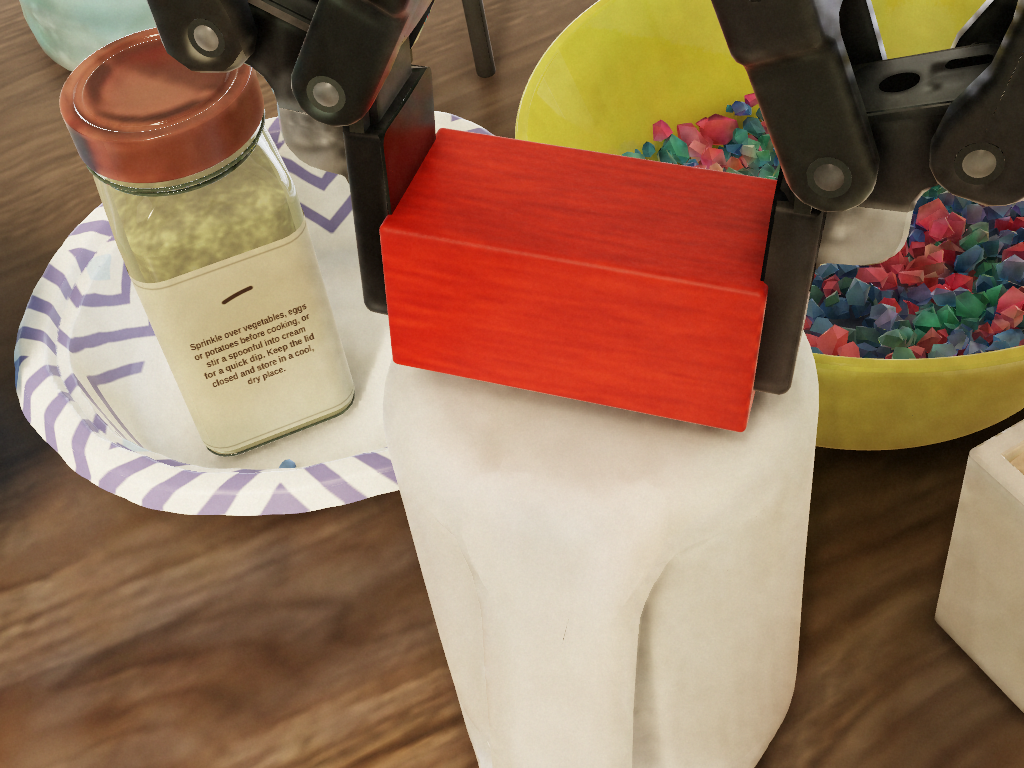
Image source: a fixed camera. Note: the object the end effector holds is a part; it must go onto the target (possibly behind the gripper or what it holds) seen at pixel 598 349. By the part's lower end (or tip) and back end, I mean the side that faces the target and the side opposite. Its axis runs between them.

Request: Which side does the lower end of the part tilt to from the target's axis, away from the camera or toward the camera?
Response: toward

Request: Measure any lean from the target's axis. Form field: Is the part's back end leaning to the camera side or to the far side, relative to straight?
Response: The back end leans 3° to the far side.

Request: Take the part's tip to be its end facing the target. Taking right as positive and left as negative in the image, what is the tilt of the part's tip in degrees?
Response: -6°

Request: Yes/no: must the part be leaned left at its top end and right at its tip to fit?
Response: yes

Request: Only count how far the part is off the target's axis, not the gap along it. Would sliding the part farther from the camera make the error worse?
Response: No

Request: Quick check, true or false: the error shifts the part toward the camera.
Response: True
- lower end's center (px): [585, 341]
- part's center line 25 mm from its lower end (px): [588, 224]
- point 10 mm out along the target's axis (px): [594, 309]
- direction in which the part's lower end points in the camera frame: [0.02, 0.72, 0.69]
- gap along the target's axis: 4.8 mm
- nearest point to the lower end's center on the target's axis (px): [596, 330]
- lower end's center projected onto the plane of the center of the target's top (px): [587, 360]
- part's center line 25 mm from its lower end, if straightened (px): [573, 232]
